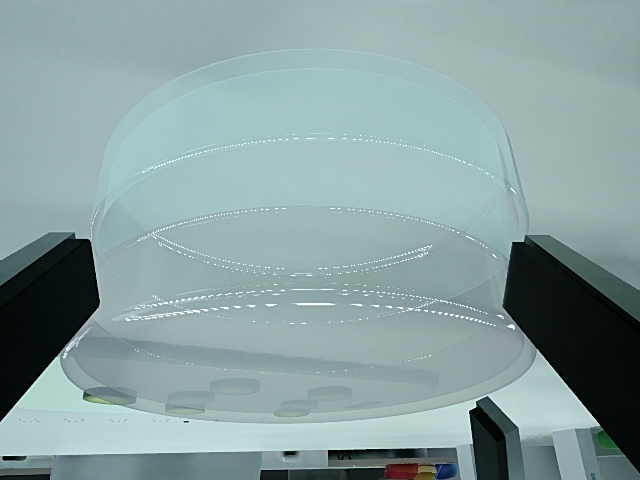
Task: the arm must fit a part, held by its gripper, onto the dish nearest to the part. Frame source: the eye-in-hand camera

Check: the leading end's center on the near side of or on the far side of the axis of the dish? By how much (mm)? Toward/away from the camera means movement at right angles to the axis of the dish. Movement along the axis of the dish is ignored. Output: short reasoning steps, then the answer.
Leading end at (302, 319), dish at (312, 265)
Gap along the axis ≈ 9.1 mm
Pushed straight on, it lands at (301, 286)
Its miss has a component of 20.3 px to the far side
Scale that way ≈ 1.51 px/mm
Offset = 20.3 / 1.51 = 13.4 mm
Answer: far side, 13.4 mm

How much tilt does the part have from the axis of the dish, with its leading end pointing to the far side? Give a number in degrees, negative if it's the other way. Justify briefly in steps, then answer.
If it were straight, the part would be seen about 73° from end-on
It's seen about 69° from end-on
Its back end leans 73 - 69 = 4° to the near side, so its leading end points to the far side
Answer: 4

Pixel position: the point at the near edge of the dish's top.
(312, 133)

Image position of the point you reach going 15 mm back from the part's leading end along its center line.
(303, 378)

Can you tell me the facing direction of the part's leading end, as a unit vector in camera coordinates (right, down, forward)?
[-0.03, -0.87, 0.50]

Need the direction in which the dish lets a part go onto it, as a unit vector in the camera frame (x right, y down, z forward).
[-0.03, -0.89, 0.44]

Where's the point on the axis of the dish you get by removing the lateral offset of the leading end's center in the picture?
(313, 301)
